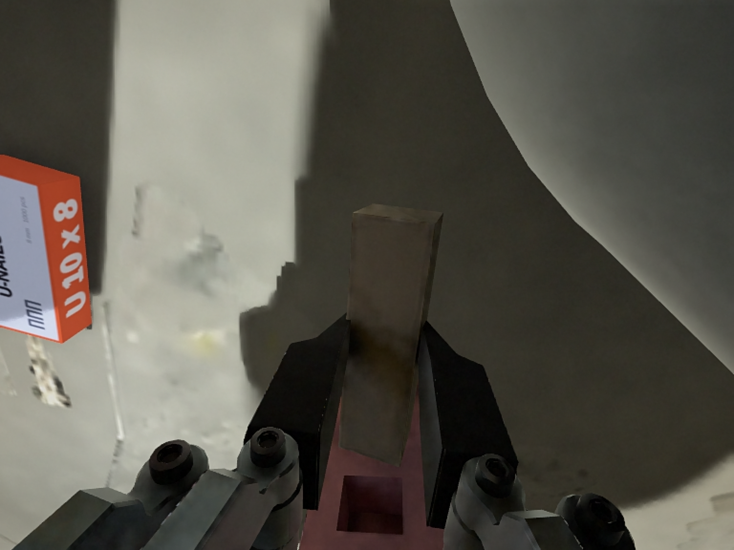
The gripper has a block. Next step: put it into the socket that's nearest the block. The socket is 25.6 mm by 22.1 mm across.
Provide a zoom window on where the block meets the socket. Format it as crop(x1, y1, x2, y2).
crop(220, 180, 590, 550)
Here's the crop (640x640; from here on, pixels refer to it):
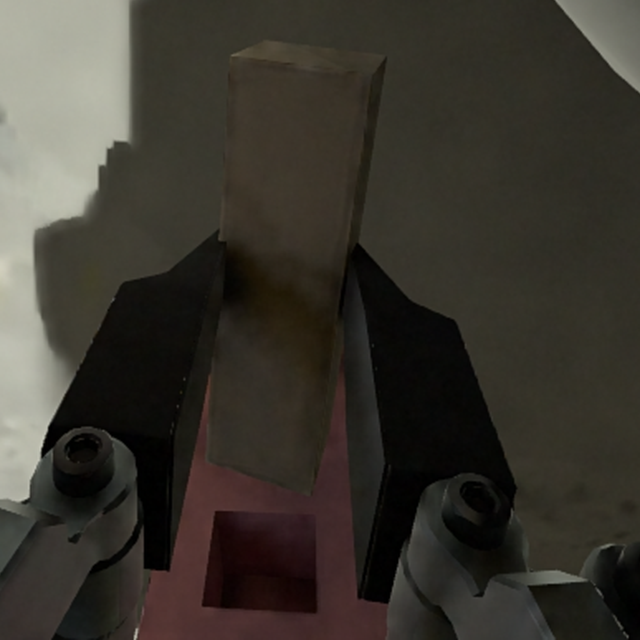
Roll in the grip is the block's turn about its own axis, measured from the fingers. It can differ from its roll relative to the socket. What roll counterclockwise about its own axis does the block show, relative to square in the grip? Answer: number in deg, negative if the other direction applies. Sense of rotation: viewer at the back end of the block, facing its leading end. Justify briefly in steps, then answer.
Across its leading end, its midline runs from (221, 429) to (321, 461)
Square in the fingers, that would run from (218, 438) to (322, 451)
So it's rolled about 13° clockwise
Answer: -13
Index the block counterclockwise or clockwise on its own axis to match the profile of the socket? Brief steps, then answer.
Across its leading end, its midline runs from (221, 429) to (321, 461)
Matched to the socket, that would run from (218, 439) to (322, 451)
So it's rolled about 14° clockwise
Answer: counterclockwise
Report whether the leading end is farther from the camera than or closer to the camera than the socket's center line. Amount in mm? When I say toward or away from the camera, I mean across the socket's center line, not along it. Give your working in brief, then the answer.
Leading end at (270, 445), socket at (262, 558)
Gap along the axis ≈ 35.3 mm
Pushed straight in, it lands at (276, 543)
Its miss has a component of 13.4 px farther from the camera
Scale that way ≈ 4.31 px/mm
Offset = 13.4 / 4.31 = 3.1 mm
Answer: farther, 3.1 mm
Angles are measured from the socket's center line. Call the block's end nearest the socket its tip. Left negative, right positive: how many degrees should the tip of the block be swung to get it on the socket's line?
8°
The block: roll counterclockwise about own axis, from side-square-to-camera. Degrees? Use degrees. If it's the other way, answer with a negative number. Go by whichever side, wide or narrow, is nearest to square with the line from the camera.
-12
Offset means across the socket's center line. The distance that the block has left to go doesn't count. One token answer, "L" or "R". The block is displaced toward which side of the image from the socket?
R
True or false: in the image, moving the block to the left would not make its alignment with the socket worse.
True
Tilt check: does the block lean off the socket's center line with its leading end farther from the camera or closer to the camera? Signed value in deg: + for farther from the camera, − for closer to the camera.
-6
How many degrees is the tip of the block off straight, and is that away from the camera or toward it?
6°, toward the camera
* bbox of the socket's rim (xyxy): [201, 510, 317, 613]
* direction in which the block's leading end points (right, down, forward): [-0.08, 0.93, 0.35]
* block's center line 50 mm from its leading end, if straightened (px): (257, 254)
